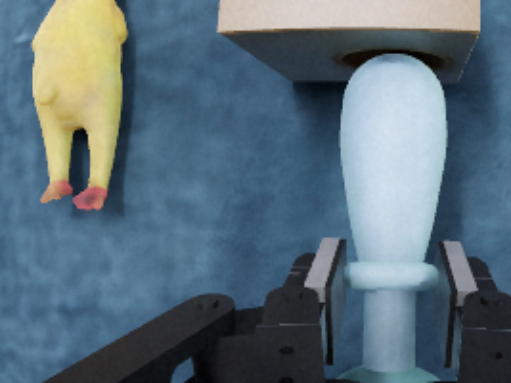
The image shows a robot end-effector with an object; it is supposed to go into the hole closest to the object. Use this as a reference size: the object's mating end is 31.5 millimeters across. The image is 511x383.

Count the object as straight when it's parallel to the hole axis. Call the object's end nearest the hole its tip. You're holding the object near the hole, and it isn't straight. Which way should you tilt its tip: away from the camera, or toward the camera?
toward
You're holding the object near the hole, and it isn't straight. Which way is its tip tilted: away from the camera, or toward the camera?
away
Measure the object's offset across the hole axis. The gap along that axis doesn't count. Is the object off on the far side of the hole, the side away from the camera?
No
